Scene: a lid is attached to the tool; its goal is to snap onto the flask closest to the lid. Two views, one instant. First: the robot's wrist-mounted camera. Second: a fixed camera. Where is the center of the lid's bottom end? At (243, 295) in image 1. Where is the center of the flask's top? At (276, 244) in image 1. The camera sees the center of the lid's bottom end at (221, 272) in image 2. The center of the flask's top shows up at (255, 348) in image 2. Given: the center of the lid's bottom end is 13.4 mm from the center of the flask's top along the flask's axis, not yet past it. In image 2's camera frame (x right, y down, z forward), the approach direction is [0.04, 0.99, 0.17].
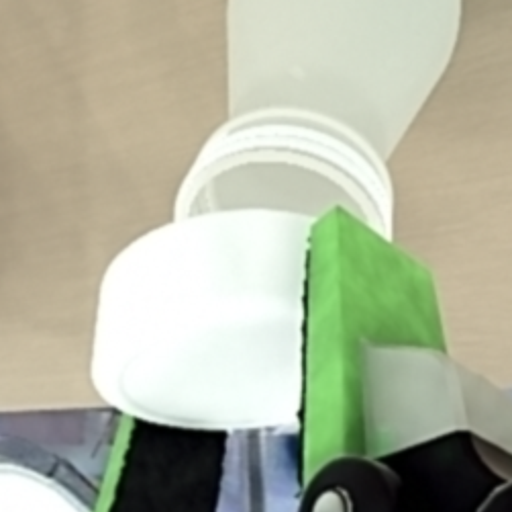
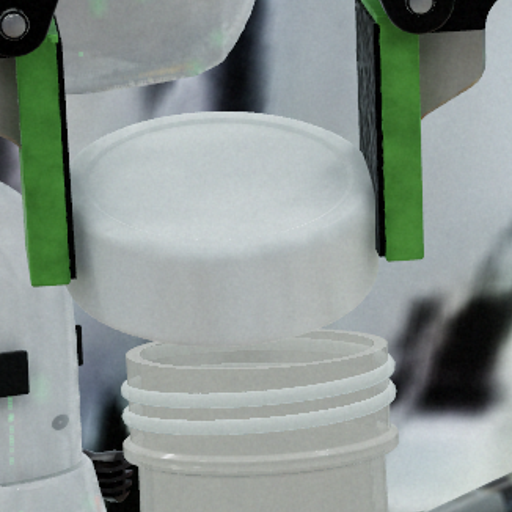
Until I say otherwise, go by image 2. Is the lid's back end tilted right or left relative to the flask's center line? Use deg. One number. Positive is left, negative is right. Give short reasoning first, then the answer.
Leading end at (221, 272)
10 mm back along its center line: (219, 221)
If it were straight, that would be at (218, 214)
The difference has a component of 1.3 px right
At about 5.83 px/mm, that's 1.3 / 5.83 = 0.2 mm
Its back end leans asin(0.2 / 10) = 1° that way, so its leading end points left
Answer: -1
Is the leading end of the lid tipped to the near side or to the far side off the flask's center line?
far side
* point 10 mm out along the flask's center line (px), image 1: (267, 275)
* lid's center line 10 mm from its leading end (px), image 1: (246, 340)
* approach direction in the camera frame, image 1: [0.19, -0.63, 0.76]
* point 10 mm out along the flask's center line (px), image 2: (252, 291)
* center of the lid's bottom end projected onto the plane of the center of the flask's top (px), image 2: (225, 348)
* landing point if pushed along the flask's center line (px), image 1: (257, 252)
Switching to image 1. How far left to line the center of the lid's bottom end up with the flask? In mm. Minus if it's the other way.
-3.5
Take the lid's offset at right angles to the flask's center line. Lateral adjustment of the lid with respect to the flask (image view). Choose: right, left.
Right
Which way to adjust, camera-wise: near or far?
Near.
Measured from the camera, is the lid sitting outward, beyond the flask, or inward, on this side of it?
Outward
